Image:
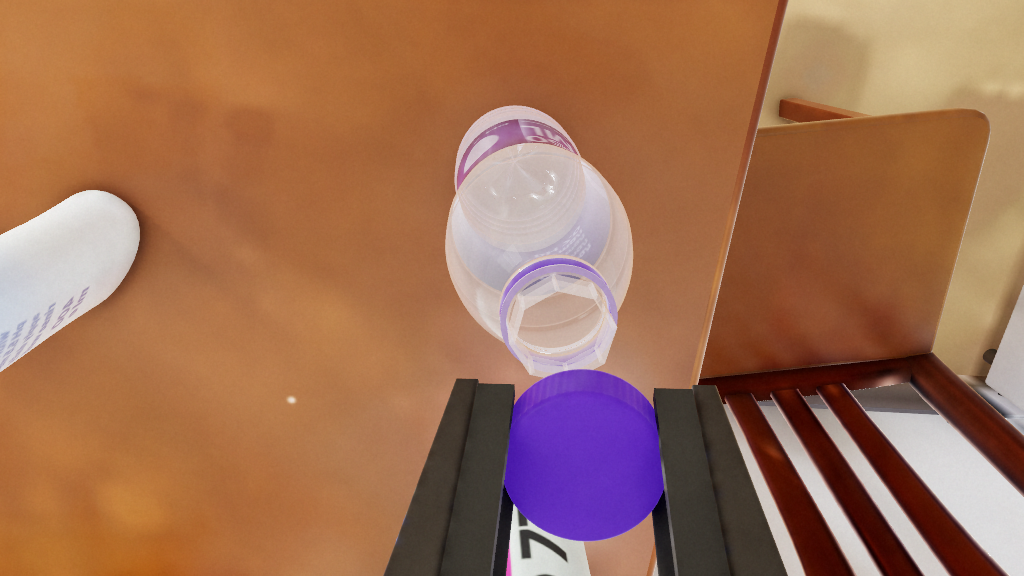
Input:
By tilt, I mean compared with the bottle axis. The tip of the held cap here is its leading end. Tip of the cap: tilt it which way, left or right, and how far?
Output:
6° to the left
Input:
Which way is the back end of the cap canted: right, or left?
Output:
It's canted left.
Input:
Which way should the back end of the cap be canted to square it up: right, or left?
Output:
It should be canted right.
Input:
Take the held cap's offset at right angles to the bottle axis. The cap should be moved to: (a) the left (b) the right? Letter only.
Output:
b
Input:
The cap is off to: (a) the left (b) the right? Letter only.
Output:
a
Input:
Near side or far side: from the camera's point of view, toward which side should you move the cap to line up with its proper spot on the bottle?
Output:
Near side
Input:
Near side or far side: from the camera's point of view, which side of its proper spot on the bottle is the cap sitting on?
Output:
Far side
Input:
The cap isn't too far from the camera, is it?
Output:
Yes, it is.
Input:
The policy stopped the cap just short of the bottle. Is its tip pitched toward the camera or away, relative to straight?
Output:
Its tip is pitched away from the camera.
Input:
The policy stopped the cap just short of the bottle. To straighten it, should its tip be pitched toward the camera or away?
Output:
Its tip should be pitched toward the camera.
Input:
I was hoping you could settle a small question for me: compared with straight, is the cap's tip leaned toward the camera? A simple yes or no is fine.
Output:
No
